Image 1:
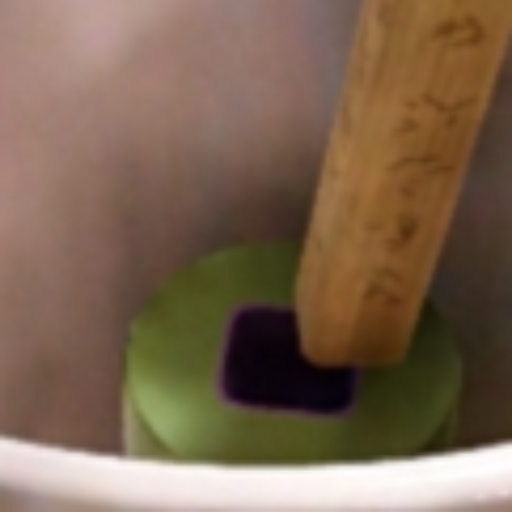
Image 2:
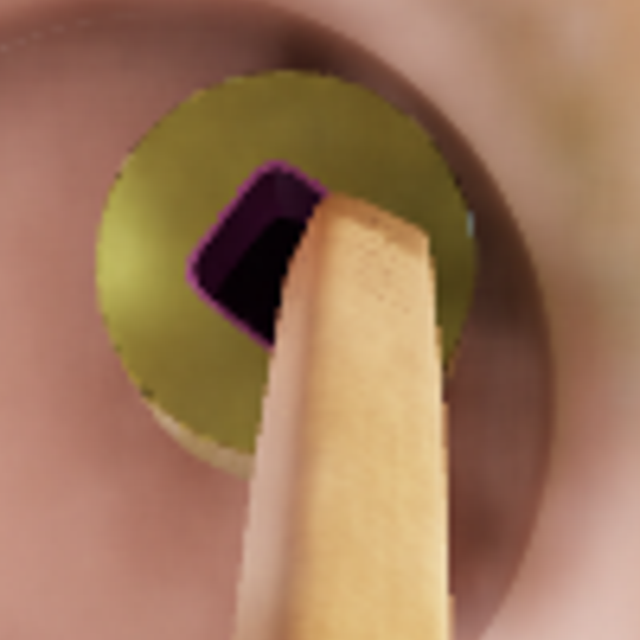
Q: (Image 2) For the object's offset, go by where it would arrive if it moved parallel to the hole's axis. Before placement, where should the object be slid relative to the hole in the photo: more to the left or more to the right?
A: It should be slid more to the left.
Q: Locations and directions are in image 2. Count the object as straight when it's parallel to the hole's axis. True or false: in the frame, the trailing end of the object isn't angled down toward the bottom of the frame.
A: False
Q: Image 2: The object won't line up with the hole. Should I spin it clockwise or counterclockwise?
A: Spin it 14° clockwise.
